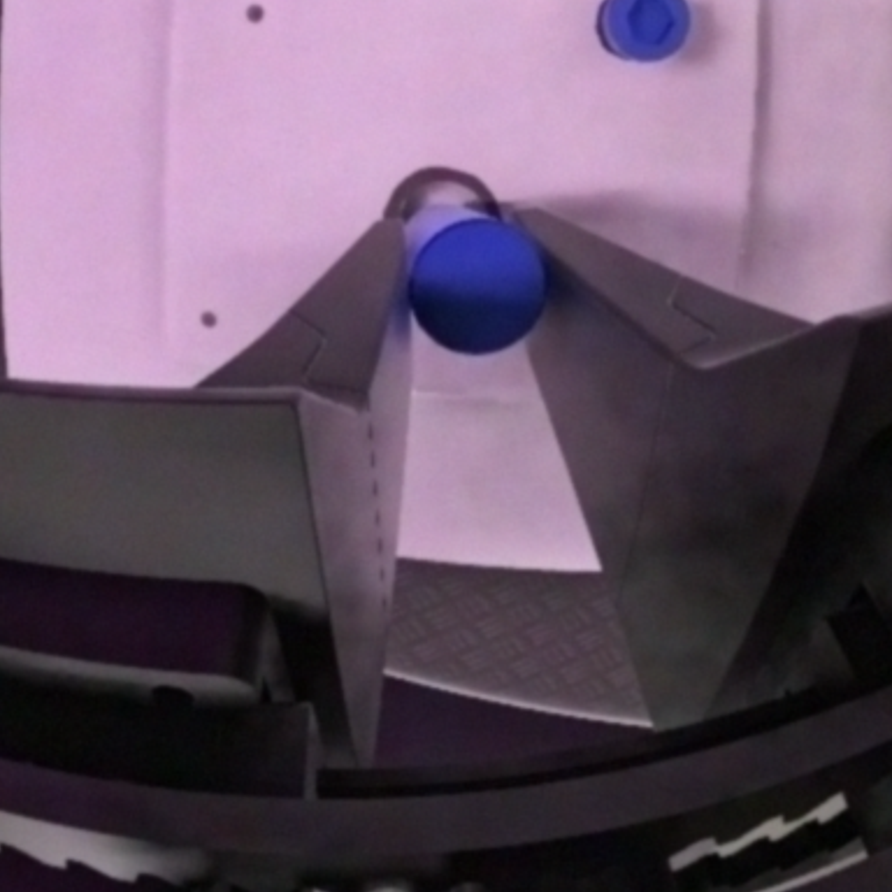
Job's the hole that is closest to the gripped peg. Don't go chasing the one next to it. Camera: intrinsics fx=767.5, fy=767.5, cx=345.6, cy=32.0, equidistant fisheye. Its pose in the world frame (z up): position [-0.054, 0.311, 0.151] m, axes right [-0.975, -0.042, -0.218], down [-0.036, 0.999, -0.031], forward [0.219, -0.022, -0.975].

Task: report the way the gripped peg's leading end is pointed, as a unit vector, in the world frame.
[0.16, 0.16, -0.97]

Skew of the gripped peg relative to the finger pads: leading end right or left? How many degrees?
0°

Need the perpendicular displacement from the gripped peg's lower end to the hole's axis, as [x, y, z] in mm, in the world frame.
[0.7, -3.1, 0.0]

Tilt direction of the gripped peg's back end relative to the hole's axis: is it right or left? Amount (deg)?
right, 10°

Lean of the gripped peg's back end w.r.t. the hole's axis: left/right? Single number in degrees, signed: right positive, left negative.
10

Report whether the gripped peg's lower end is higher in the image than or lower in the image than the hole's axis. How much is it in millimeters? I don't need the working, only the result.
lower, 3.1 mm

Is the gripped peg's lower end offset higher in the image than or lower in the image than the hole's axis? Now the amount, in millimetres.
lower, 3.1 mm

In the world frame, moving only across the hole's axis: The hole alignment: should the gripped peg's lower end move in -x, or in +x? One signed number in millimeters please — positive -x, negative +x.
-0.7

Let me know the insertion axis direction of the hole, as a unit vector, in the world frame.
[0.00, 0.00, -1.00]

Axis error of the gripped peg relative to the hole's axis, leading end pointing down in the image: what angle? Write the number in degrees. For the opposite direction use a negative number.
9

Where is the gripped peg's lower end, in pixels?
(443, 248)

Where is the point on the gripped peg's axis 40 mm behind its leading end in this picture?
(468, 277)

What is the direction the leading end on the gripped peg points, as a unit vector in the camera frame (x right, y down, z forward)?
[0.05, 0.18, 0.98]

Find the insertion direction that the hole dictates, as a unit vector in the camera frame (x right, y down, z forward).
[0.22, 0.03, 0.98]

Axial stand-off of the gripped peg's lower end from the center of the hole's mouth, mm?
Hard to tell from nearly end-on: probably 0 to 11 mm. A side view would help.

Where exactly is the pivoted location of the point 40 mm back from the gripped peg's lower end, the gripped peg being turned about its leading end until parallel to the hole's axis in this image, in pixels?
(413, 323)

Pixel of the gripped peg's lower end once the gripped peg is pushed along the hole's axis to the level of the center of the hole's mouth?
(445, 244)
